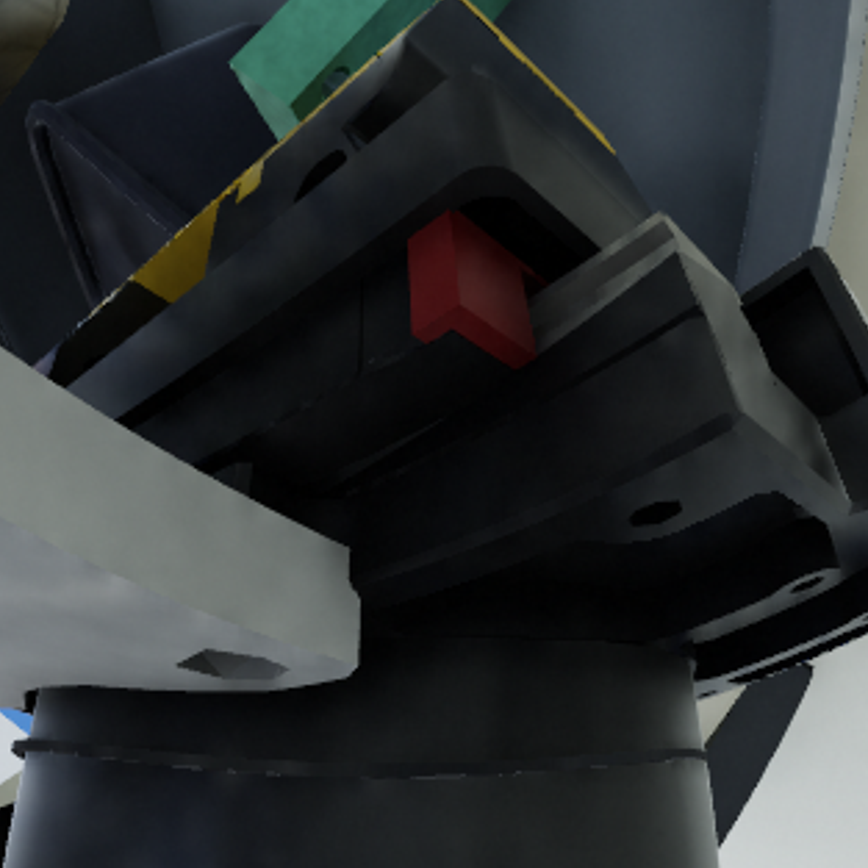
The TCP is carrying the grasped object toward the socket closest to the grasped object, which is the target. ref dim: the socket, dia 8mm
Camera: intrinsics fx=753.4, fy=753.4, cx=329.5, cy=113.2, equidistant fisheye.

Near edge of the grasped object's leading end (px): (325, 79)
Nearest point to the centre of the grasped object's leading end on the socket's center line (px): (338, 86)
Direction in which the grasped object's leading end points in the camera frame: [-0.63, -0.46, 0.63]
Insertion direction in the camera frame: [-0.72, -0.50, 0.48]
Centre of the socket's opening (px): (336, 84)
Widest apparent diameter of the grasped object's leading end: 31 px
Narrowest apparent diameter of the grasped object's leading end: 20 px
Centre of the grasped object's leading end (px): (333, 85)
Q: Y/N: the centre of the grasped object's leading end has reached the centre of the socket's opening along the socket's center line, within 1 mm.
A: Yes
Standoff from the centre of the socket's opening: 0.7 mm
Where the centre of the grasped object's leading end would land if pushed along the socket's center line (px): (331, 83)
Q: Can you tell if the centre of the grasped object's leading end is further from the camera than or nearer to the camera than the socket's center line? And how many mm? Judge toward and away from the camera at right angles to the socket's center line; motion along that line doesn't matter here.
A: 1.8 mm nearer
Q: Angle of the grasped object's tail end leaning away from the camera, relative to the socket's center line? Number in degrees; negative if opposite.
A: -10
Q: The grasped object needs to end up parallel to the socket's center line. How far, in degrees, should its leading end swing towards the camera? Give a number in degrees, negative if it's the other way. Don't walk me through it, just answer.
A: +10
